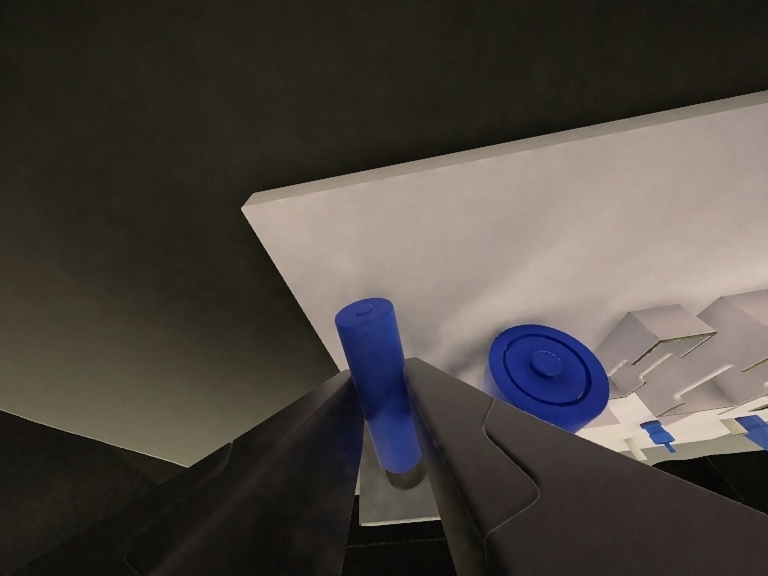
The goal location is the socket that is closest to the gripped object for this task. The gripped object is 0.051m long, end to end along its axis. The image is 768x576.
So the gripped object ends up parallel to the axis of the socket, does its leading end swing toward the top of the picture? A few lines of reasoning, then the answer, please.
Leading end at [399, 449]
50 mm back along its center line: [363, 310]
If it were straight, that would be at [362, 380]
The difference has a component of 79.9 px toward the top of the picture
At about 4.21 px/mm, that's 79.9 / 4.21 = 19.0 mm
Its tail end leans asin(19.0 / 50) = 22° that way, so its leading end points toward the bottom of the picture
=> Yes

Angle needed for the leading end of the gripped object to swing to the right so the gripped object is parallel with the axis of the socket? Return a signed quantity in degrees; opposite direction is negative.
-2

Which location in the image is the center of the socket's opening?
[403, 456]

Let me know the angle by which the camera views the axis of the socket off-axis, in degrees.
12

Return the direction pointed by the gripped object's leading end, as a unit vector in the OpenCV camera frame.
[0.20, 0.91, 0.36]

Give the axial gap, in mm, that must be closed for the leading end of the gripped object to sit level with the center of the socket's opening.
Hard to tell from nearly end-on: probably 8 to 19 mm. A look from the side would help.

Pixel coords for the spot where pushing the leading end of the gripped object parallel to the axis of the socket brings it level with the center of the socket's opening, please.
[403, 456]

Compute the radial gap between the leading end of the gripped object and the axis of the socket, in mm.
0.2
